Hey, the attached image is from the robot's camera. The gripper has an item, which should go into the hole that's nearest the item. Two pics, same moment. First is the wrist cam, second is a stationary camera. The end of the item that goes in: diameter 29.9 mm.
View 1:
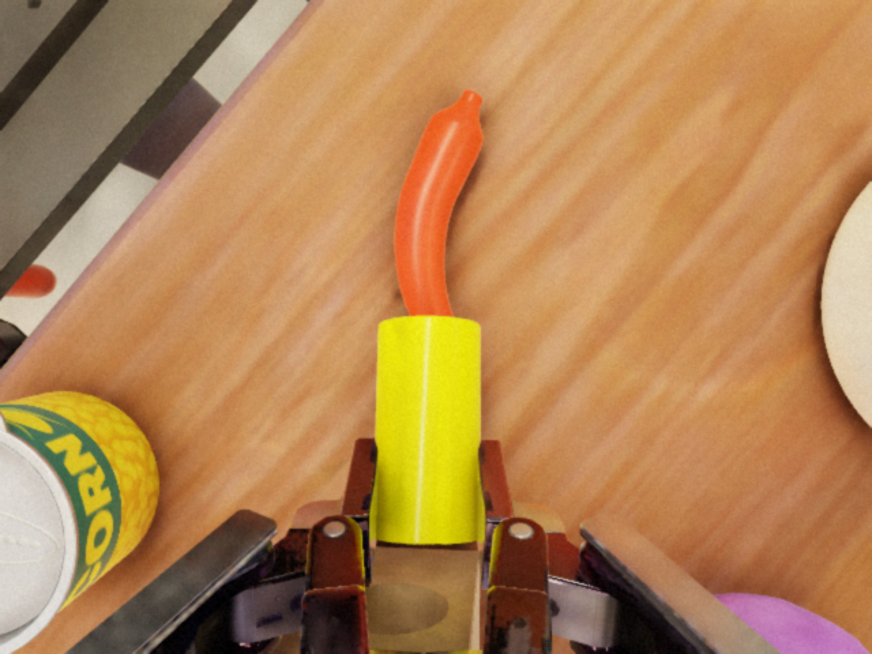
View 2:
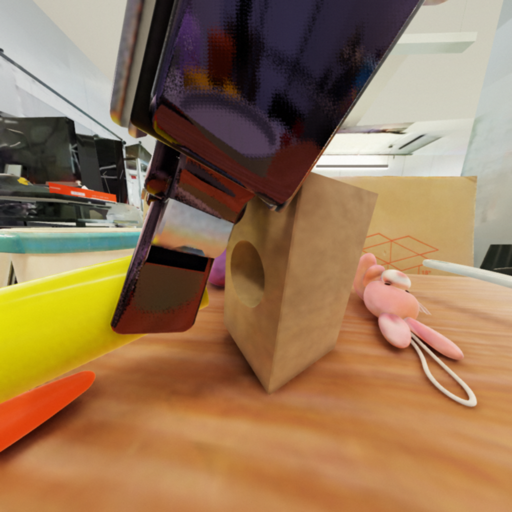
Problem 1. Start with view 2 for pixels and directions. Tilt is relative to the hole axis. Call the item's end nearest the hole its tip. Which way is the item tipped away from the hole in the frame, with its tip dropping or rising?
rising
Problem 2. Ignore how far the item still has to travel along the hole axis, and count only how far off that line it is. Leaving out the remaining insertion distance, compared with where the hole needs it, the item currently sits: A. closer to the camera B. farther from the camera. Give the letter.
B
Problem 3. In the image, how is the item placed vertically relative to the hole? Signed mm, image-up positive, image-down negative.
+3.2 mm
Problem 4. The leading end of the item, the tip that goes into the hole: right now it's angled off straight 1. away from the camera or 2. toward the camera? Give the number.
2
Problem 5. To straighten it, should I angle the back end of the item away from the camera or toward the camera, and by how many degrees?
Toward the camera, 5 degrees
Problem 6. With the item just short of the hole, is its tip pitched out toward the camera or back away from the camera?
Out toward the camera
